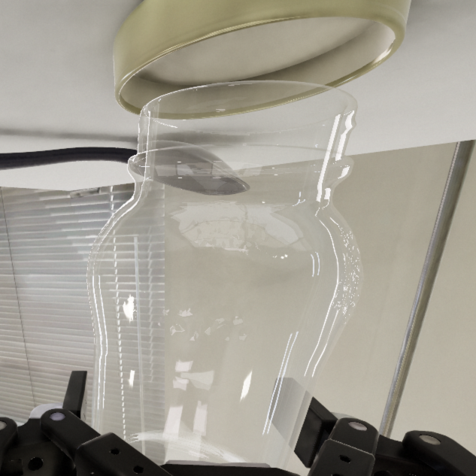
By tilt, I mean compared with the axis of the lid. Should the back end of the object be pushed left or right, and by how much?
Right, 7°

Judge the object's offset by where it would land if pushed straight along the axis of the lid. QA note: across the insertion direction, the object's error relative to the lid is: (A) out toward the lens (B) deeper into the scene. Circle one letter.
B

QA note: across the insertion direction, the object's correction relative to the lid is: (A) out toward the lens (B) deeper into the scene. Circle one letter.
A

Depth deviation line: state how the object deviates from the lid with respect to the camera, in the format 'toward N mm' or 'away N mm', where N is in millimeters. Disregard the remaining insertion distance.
away 11 mm
